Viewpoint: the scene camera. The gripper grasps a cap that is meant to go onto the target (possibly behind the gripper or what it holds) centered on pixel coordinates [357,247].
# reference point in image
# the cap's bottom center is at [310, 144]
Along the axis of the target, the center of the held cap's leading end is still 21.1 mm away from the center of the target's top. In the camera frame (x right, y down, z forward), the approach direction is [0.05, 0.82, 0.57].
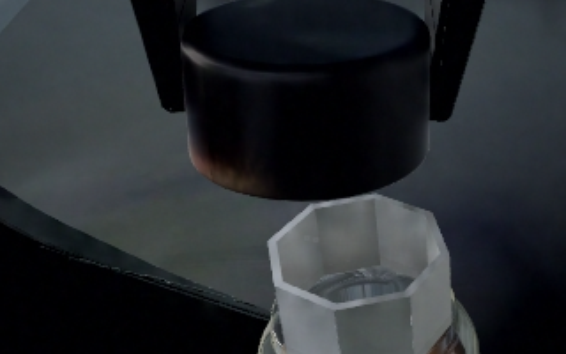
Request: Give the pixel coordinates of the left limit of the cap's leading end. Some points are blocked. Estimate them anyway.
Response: [189, 149]
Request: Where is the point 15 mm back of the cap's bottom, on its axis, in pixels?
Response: [307, 52]
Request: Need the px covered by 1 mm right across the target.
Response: 6.0
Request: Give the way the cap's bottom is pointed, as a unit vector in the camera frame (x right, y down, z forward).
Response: [-0.02, 0.88, 0.48]
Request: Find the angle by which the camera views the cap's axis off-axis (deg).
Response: 64.1°
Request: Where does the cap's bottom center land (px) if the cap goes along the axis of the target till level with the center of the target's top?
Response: [325, 250]
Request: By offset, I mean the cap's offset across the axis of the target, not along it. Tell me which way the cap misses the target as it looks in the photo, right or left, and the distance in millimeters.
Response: Left, 5.4 millimeters
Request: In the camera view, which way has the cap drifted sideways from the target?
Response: To the left
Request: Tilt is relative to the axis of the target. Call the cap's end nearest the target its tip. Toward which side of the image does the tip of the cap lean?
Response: Left
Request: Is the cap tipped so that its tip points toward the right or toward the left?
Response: Its tip points toward the left.
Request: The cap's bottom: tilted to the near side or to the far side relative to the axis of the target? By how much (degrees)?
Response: near side, 6.0°
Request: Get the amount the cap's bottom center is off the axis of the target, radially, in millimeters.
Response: 5.4 mm
